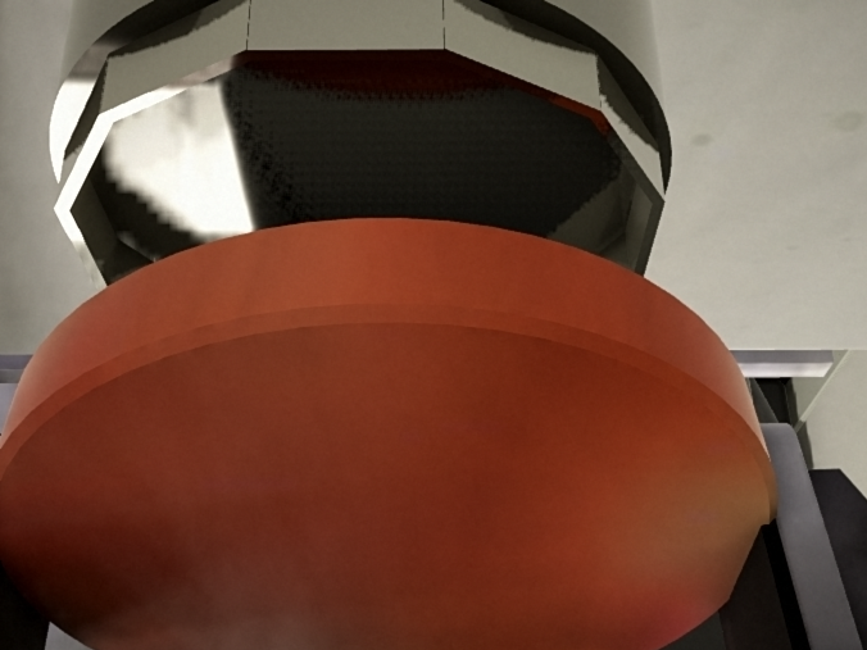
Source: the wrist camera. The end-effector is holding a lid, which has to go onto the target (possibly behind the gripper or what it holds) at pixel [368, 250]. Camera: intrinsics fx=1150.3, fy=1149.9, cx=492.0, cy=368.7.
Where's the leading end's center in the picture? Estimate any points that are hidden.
(392, 477)
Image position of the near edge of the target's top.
(366, 44)
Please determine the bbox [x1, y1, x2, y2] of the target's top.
[60, 47, 662, 380]
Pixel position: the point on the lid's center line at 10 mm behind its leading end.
(392, 561)
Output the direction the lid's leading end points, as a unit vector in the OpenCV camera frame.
[-0.05, -0.79, 0.62]
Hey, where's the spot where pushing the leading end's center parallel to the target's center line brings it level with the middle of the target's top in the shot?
(392, 245)
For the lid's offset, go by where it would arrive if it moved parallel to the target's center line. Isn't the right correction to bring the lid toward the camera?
No
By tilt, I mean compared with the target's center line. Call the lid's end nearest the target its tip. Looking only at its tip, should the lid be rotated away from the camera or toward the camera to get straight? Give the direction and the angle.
Toward the camera, 11°
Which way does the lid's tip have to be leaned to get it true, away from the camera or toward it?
Toward
